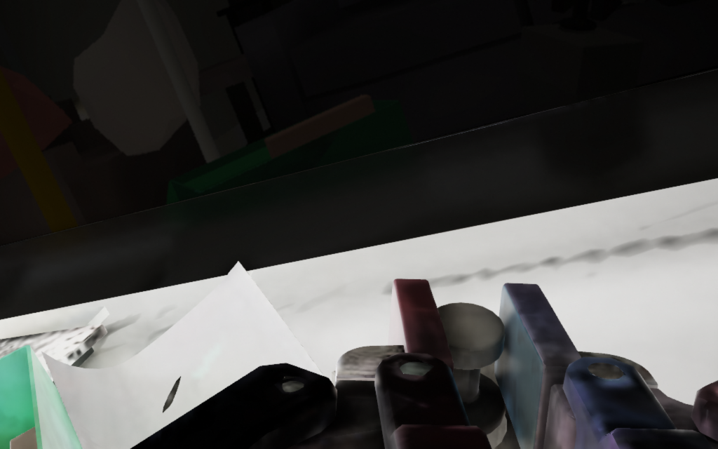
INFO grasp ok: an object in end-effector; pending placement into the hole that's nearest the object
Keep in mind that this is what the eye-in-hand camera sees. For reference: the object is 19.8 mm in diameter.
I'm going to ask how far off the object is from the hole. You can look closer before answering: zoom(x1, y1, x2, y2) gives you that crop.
zoom(360, 259, 550, 449)
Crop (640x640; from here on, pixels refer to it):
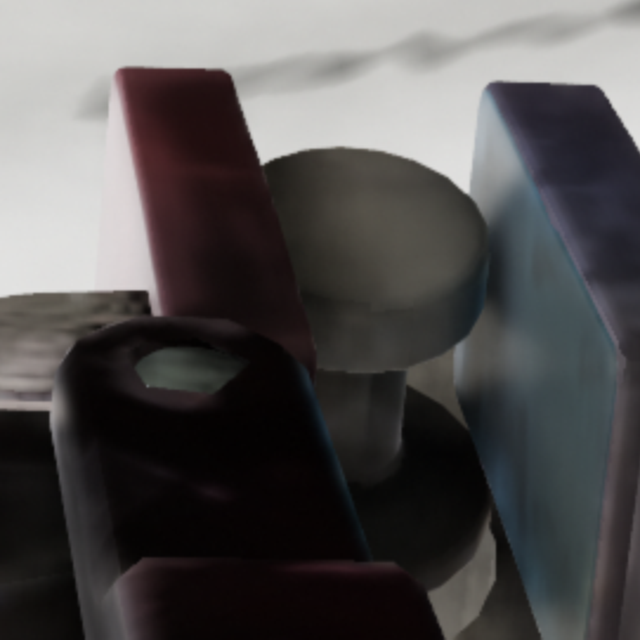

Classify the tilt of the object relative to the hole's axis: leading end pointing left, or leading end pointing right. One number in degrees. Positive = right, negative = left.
0

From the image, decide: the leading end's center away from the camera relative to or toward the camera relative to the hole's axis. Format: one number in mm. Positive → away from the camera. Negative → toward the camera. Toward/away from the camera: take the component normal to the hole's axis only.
1.7
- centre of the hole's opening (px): (321, 540)
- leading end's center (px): (328, 502)
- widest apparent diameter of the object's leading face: 320 px
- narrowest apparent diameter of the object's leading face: 217 px
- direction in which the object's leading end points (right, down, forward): [-0.01, 0.86, 0.50]
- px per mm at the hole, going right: 16.1
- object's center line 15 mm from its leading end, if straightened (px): (346, 316)
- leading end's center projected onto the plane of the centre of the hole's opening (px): (326, 521)
